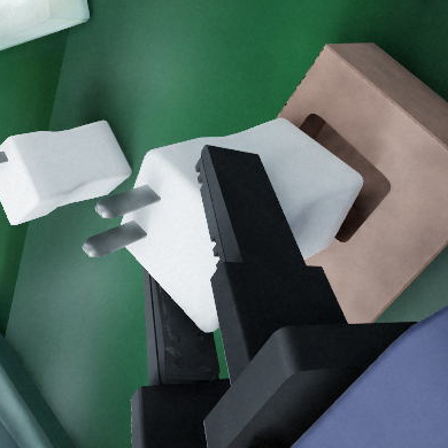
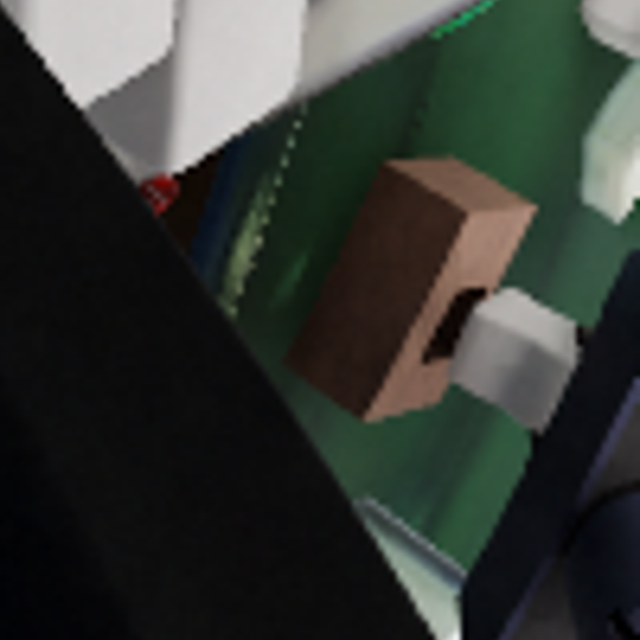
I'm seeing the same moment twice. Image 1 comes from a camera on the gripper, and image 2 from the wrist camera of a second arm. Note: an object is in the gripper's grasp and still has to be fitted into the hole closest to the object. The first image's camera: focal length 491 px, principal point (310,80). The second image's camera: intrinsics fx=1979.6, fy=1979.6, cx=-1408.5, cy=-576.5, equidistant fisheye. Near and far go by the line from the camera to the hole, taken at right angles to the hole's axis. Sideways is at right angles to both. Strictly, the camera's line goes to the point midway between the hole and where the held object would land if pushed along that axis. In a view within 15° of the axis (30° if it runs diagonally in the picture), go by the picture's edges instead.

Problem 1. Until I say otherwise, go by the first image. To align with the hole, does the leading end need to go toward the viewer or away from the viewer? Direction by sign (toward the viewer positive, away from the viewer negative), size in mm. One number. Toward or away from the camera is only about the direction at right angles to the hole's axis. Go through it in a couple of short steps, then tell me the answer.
The first image: leading end at (305,179), hole at (327,177)
The second image: leading end at (476,330), hole at (454,325)
Let g be the gap along the axis, d the offset away from the first image's camera, and s the offset downward in the first image
s ≈ -3.3 mm
In the first image it looks 7.7 mm out along the axis: 0.51 g + 0.86 d + 0.01 s = 7.7
In the second image it looks 10.0 mm out along the axis: 0.95 g + 0.04 d - 0.32 s = 10.0
Solving: g = 9.3 mm, d = 3.5 mm
Final answer: 3.5
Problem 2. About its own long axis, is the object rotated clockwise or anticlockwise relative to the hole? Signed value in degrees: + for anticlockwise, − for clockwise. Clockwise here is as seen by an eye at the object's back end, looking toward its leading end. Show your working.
Across its leading end, its midline runs from (265,148) to (348,214)
Matched to the hole, that would run from (269,142) to (344,220)
So it's rolled about 9° anticlockwise
Final answer: 9
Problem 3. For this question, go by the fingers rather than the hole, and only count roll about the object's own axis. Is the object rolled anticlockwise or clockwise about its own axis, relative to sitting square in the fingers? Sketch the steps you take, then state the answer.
Across its leading end, its midline runs from (265,148) to (348,214)
Square in the fingers, that would run from (268,142) to (344,219)
So it's rolled about 8° anticlockwise
Final answer: anticlockwise
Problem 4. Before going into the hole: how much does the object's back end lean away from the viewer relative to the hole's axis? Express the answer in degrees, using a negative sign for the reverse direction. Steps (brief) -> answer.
Leading end at (305,179)
50 mm back along its center line: (210,224)
If it were straight, that would be at (218,224)
The difference has a component of 7.4 px away from the viewer
At about 2.67 px/mm, that's 7.4 / 2.67 = 2.8 mm
Its back end leans asin(2.8 / 50) = 3° that way, so its leading end points toward the viewer
Final answer: 3
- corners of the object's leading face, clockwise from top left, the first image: (281,114), (368,178), (329,247), (251,181)
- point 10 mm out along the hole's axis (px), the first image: (315,184)
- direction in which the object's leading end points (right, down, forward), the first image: [0.53, -0.08, 0.85]
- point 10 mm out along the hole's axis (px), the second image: (471,336)
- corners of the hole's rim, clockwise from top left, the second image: (454,291), (490,285), (453,357), (416,366)
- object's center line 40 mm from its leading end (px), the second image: (546,370)
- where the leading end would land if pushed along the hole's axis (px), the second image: (460,320)
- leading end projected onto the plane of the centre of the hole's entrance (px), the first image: (317,173)
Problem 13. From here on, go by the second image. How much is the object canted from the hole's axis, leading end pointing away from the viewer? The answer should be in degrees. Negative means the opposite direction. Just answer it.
-2
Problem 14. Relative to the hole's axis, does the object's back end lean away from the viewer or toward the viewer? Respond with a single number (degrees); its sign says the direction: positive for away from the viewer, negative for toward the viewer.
2
